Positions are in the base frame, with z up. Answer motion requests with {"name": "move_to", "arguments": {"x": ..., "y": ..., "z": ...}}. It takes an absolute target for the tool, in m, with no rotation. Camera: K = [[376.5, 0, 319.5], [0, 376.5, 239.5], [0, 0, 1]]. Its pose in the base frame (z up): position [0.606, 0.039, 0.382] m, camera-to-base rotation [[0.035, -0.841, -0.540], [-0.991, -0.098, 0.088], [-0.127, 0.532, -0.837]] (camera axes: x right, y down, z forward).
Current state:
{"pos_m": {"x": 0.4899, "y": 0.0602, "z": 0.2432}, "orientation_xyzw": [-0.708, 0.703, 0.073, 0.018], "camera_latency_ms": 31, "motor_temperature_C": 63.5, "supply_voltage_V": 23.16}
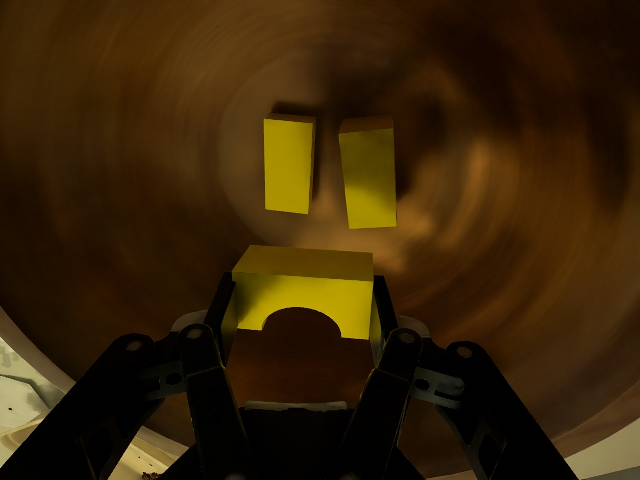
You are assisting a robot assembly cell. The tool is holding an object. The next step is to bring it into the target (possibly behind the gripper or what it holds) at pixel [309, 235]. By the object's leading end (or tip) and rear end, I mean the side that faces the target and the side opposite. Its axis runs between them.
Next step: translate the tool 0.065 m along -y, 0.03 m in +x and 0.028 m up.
{"name": "move_to", "arguments": {"x": 0.5199, "y": -0.0048, "z": 0.2712}}
